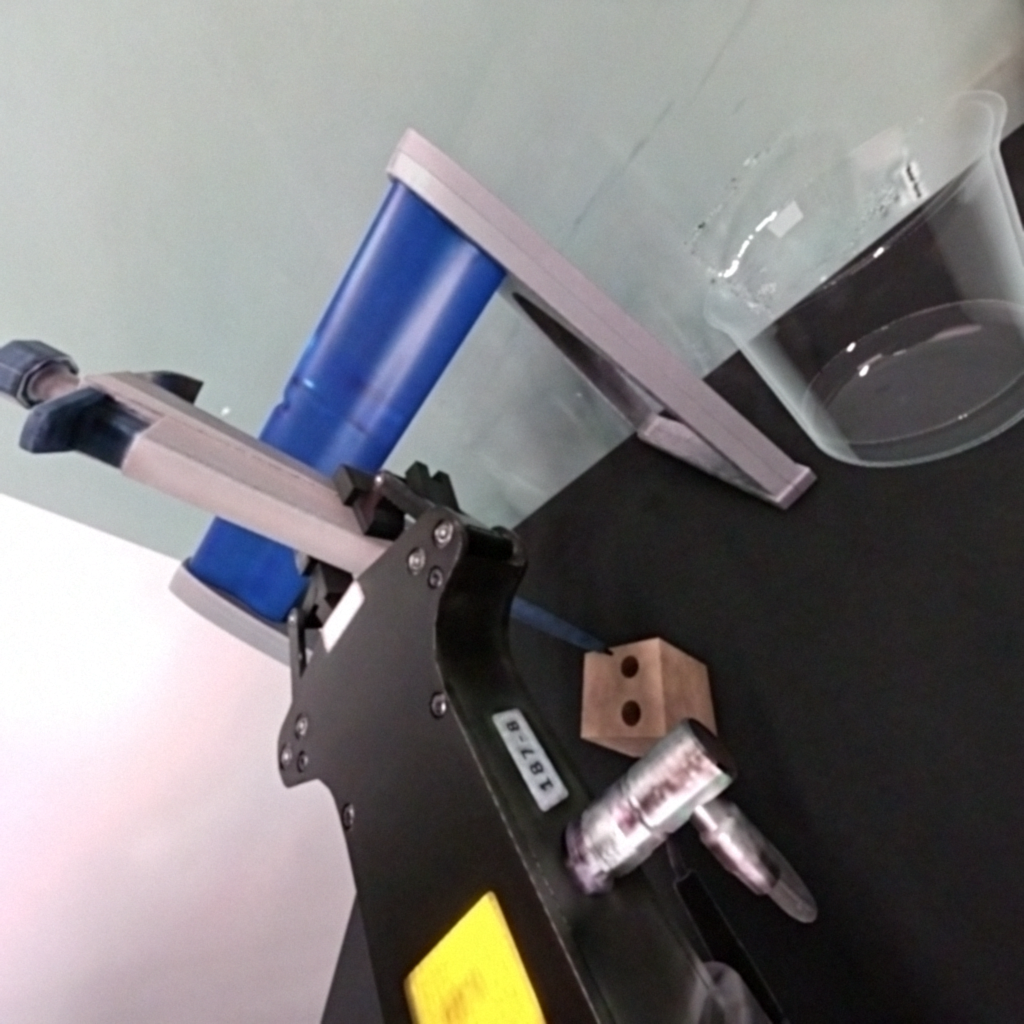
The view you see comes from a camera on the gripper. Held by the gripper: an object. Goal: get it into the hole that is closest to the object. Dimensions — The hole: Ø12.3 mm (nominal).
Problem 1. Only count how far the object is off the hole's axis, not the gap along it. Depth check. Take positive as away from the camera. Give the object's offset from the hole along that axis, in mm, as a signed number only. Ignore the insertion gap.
+4.0
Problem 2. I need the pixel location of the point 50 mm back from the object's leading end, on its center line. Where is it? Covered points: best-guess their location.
(544, 620)
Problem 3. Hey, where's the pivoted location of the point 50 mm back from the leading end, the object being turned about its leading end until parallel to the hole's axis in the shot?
(544, 618)
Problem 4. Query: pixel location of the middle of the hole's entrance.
(629, 666)
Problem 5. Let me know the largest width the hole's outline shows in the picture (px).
23 px
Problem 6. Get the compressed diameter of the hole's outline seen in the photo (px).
18 px
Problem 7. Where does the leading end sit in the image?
(611, 653)
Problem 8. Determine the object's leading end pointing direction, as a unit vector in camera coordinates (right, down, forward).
[0.78, 0.48, 0.40]
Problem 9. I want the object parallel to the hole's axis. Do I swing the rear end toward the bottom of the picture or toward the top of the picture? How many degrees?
Up, 1°
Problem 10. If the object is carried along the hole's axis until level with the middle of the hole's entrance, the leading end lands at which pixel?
(625, 660)
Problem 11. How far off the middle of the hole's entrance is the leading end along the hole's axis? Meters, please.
0.0114 m
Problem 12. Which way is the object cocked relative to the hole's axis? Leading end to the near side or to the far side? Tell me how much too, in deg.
Far side, 1°
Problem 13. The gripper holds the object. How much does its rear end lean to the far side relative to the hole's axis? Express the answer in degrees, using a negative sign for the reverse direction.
-1
